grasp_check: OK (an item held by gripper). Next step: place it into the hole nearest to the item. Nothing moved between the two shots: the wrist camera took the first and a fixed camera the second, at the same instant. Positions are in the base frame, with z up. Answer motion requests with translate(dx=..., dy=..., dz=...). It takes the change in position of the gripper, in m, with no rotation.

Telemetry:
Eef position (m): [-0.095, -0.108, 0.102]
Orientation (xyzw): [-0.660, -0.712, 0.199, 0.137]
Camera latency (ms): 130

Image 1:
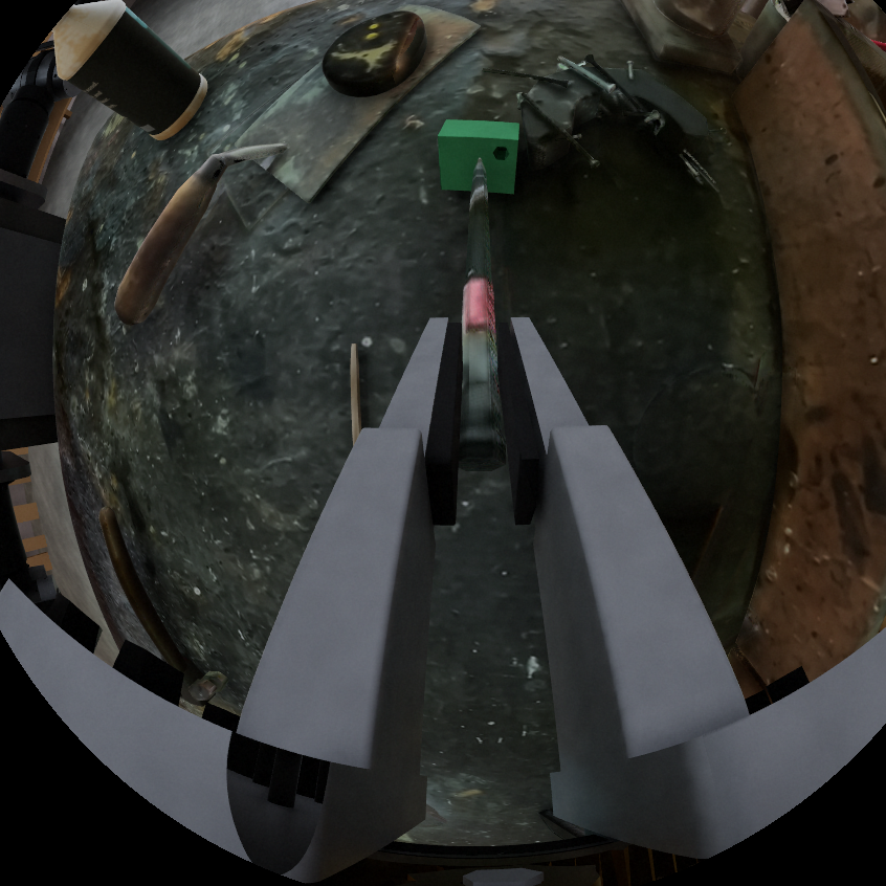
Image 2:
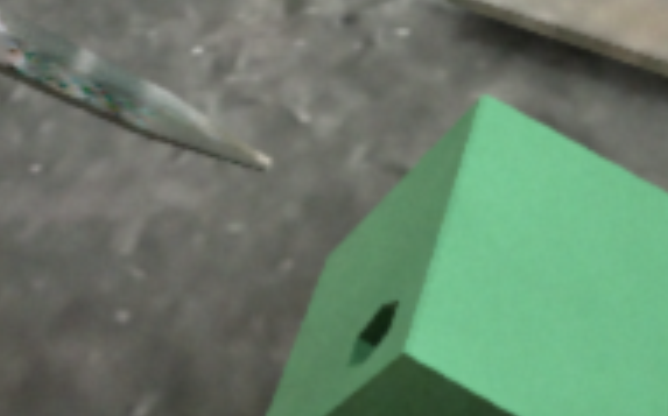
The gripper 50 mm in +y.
translate(dx=0.000, dy=0.050, dz=0.000)
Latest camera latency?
130 ms
